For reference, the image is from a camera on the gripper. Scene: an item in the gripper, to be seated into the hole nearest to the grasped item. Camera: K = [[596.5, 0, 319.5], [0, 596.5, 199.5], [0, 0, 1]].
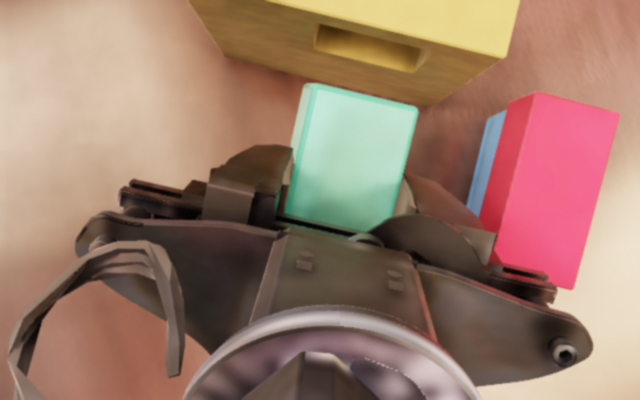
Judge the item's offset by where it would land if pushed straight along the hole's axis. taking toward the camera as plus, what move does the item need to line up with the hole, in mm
-8.5 mm
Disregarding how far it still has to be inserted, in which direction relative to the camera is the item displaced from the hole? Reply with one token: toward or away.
toward
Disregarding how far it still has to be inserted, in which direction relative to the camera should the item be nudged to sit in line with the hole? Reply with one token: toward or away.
away
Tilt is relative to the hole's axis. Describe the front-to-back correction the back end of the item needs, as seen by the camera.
Leaning toward the camera
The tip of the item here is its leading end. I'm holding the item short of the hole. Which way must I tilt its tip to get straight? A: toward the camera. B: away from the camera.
B
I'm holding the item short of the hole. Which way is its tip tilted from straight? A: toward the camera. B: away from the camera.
A
